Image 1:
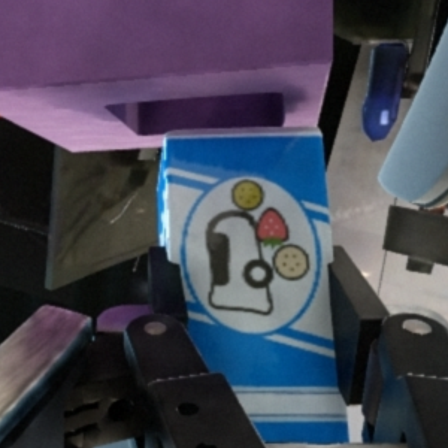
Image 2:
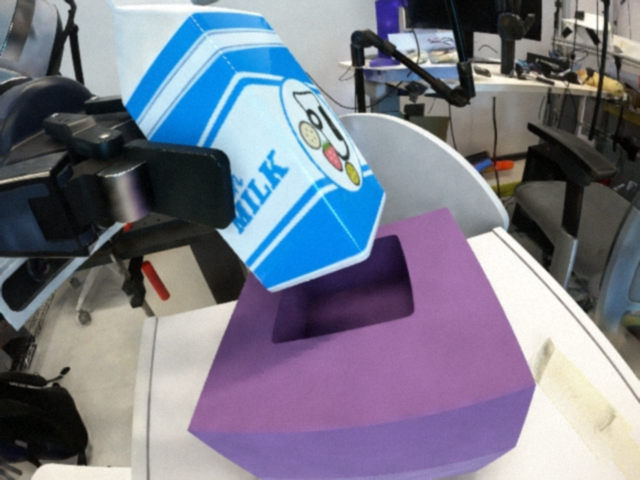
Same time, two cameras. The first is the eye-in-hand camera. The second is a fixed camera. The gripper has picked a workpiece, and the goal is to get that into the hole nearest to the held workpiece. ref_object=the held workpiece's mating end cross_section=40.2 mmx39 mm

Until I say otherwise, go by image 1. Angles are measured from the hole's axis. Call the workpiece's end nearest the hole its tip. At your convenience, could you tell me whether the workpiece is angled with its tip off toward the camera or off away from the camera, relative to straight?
Away

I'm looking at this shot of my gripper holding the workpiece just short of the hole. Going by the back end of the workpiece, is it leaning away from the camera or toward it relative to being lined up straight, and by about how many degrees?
Toward the camera, 14°

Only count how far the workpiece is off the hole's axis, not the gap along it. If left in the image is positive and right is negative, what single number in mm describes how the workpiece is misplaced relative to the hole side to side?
-7.8 mm

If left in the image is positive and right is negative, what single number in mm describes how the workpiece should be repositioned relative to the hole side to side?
+7.8 mm

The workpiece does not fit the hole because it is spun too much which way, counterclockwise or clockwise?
clockwise

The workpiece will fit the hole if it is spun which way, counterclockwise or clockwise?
counterclockwise

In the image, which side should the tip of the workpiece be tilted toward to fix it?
Right

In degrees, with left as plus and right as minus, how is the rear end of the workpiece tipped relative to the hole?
-3°
